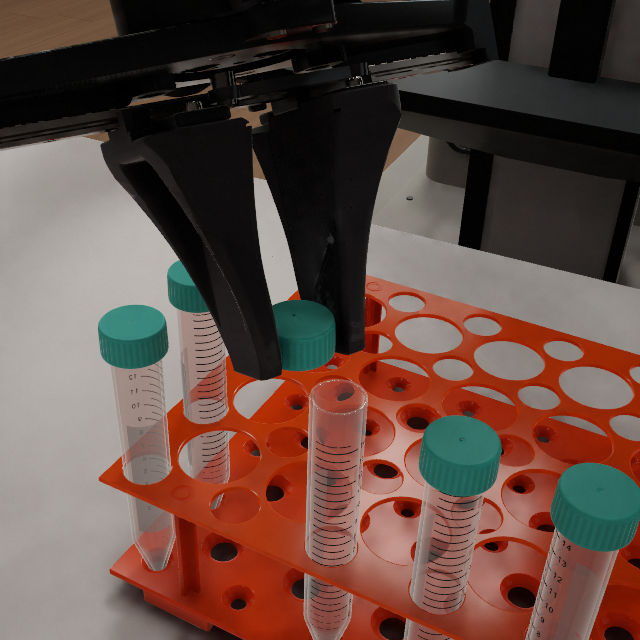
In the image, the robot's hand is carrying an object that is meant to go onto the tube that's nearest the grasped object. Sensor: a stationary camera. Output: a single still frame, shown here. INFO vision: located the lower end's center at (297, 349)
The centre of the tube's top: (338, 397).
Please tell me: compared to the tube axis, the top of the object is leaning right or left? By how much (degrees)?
left, 1°
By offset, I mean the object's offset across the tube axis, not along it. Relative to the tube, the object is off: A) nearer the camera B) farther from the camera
B
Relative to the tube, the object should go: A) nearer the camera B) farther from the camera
A
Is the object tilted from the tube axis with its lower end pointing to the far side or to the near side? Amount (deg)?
0°
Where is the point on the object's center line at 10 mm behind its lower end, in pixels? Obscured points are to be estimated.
(297, 320)
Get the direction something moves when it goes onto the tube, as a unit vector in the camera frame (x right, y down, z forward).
[-0.03, 0.83, 0.56]
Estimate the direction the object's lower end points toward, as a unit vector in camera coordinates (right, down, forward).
[-0.01, 0.83, 0.55]
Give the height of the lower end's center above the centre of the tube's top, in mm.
9 mm
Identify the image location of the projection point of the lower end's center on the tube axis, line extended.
(340, 370)
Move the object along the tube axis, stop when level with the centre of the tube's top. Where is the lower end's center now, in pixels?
(297, 375)
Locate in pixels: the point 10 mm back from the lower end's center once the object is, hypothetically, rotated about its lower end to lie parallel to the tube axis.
(298, 320)
